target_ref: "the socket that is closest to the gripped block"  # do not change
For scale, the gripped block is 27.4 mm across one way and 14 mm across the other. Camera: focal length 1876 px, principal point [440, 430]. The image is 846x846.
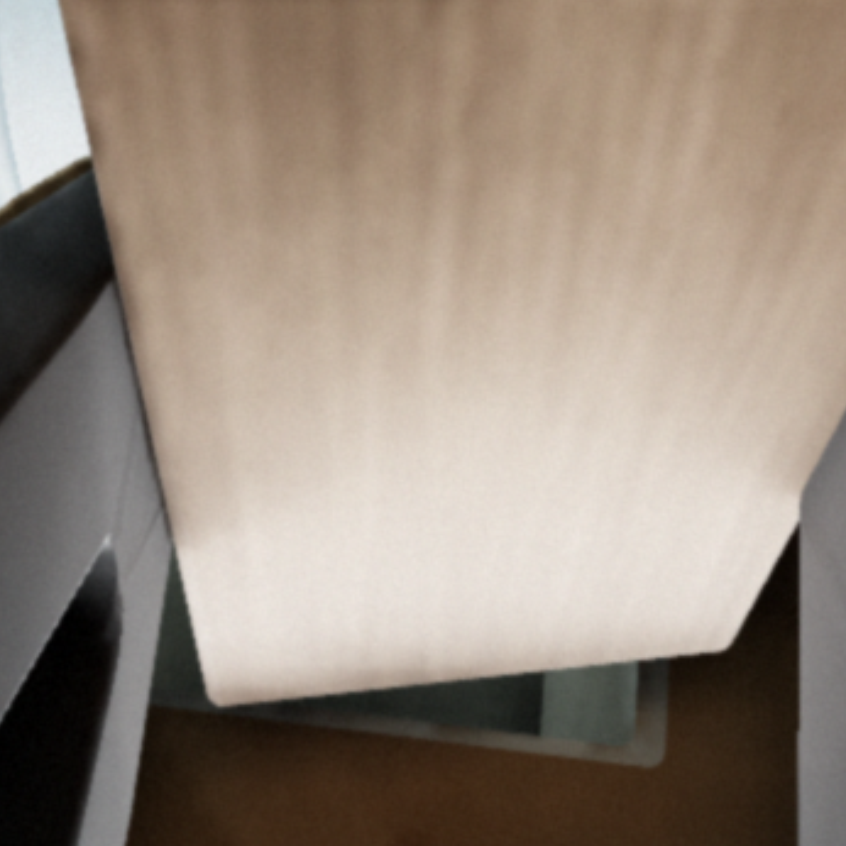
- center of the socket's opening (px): [380, 573]
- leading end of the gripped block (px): [456, 557]
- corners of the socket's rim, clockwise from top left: [136, 404], [646, 476], [634, 748], [88, 679]
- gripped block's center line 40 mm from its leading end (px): [517, 116]
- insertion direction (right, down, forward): [-0.14, 0.41, 0.90]
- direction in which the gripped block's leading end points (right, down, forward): [-0.04, 0.44, 0.90]
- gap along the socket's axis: 5 mm
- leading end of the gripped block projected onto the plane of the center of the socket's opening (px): [443, 585]
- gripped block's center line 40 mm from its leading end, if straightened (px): [634, 153]

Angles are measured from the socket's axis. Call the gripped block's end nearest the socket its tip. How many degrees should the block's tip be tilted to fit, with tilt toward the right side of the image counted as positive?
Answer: -6°

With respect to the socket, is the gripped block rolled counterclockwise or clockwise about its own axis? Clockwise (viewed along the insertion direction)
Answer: counterclockwise

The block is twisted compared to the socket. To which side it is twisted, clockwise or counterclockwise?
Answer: Counterclockwise

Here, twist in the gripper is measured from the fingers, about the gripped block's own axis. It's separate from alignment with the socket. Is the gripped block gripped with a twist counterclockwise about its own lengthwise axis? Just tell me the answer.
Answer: yes
